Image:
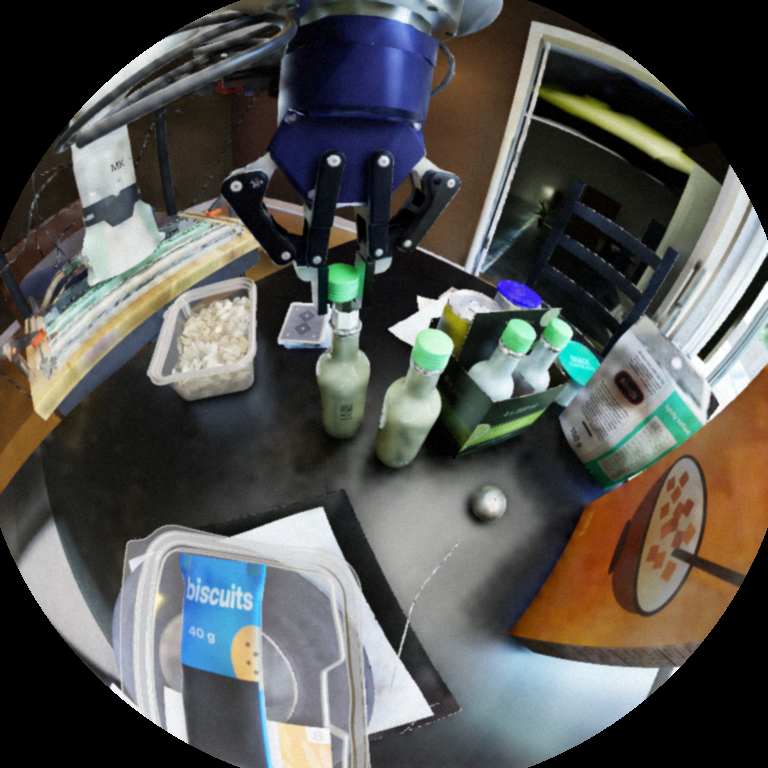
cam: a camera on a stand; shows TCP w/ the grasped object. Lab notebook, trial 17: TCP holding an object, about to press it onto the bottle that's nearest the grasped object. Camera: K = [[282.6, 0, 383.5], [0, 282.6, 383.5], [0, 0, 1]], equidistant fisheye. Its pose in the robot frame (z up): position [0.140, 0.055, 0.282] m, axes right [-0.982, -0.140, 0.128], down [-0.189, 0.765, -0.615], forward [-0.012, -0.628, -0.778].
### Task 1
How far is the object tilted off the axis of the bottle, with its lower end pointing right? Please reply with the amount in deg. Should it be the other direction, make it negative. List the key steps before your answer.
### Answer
Lower end at (339, 292)
10 mm back along its center line: (340, 280)
If it were straight, that would be at (339, 280)
The difference has a component of 0.4 px right
At about 1.47 px/mm, that's 0.4 / 1.47 = 0.3 mm
Its back end leans asin(0.3 / 10) = 2° that way, so its lower end points left
So: -2
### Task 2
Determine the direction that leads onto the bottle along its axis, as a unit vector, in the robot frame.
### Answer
[0.00, 0.00, -1.00]
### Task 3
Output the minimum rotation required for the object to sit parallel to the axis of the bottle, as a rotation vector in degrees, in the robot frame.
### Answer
[5, 2, 0]
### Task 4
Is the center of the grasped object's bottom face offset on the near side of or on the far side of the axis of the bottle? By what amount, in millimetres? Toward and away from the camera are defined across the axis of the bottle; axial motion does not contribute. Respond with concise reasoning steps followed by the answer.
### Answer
Lower end at (339, 292), bottle at (345, 305)
Gap along the axis ≈ 9.4 mm
Pushed straight on, it lands at (339, 302)
Its miss has a component of 2.6 px to the far side
Scale that way ≈ 0.81 px/mm
Offset = 2.6 / 0.81 = 3.2 mm
So: 3.2 mm to the far side
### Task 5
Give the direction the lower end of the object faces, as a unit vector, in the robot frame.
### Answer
[0.04, -0.08, -1.00]
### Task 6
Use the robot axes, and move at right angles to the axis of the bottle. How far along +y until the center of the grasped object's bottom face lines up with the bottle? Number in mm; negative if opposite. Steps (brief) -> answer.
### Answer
Move right ≈ 5.0 mm, along [-0.97, -0.23, 0.00]
Move to the far side ≈ -3.3 mm, along [0.23, -0.97, 0.00]
y: 5.0 × -0.23 + -3.3 × -0.97 = 2.1 mm
So: 2.1
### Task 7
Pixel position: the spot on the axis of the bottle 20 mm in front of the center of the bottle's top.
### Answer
(347, 282)
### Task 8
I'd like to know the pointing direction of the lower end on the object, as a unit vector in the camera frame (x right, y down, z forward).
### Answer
[-0.16, 0.54, 0.82]
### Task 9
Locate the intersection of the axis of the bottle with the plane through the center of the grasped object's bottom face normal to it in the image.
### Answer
(346, 294)
